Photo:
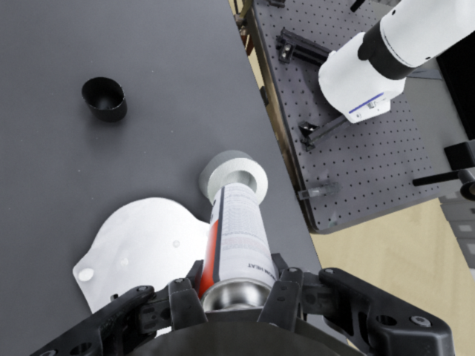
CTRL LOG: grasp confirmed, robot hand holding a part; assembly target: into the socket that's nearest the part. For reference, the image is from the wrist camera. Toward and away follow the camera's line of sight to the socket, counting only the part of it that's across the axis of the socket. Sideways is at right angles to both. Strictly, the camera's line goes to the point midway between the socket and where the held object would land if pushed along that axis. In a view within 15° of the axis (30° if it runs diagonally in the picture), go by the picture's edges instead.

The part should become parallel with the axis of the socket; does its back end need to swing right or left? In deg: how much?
Right, 11°
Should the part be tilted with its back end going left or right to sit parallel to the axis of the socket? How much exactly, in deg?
Right, 11°
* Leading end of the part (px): (235, 201)
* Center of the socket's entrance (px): (238, 188)
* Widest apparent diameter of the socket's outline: 39 px
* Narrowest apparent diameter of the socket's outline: 34 px
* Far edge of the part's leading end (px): (244, 217)
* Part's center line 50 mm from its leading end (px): (236, 225)
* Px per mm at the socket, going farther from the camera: 0.6
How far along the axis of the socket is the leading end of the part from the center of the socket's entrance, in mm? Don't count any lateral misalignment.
Unclear from this far: probably 21 to 51 mm. A closer look would settle it.
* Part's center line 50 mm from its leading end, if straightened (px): (246, 224)
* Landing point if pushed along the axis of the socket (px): (229, 189)
